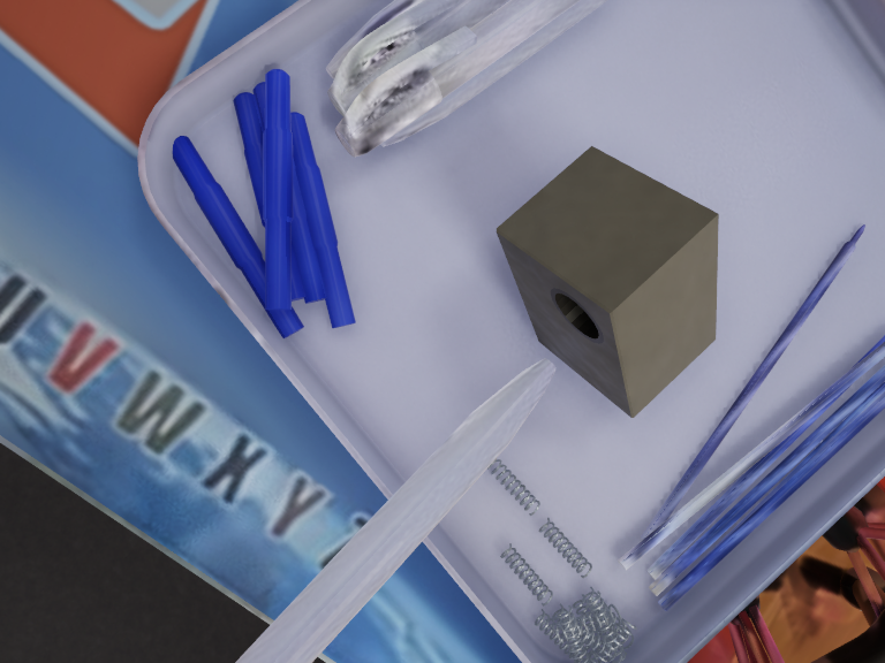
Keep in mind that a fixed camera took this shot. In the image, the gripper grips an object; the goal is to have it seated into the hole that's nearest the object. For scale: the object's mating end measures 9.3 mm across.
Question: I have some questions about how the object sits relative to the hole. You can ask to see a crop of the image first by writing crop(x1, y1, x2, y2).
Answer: crop(370, 240, 680, 550)
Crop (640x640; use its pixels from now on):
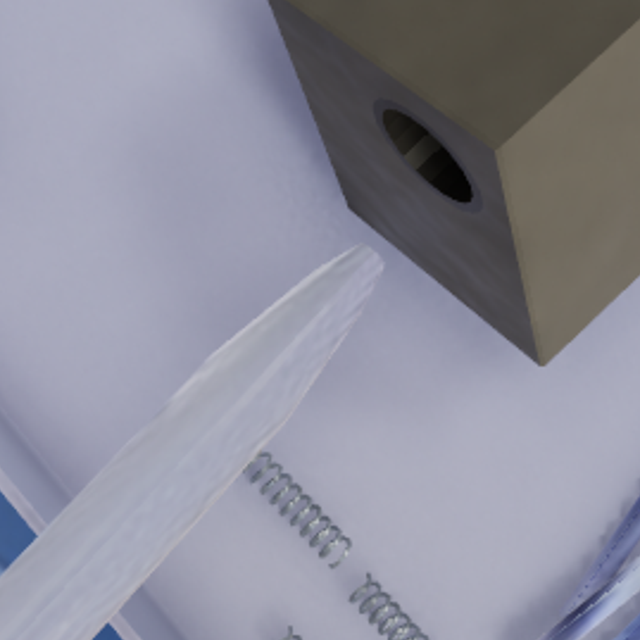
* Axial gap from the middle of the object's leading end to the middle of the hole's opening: 12 mm
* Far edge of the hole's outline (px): (414, 168)
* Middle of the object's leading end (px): (371, 254)
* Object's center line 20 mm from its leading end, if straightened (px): (221, 393)
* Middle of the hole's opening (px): (426, 156)
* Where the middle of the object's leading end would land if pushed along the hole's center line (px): (458, 175)

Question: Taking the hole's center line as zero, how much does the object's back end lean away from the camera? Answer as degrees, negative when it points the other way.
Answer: -5

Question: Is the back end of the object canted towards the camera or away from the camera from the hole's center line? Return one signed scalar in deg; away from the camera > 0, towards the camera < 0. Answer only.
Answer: -5

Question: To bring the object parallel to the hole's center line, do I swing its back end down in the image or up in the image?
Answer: Up

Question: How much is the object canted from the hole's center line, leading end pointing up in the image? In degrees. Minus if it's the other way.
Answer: 4
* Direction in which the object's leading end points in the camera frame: [0.69, -0.69, 0.23]
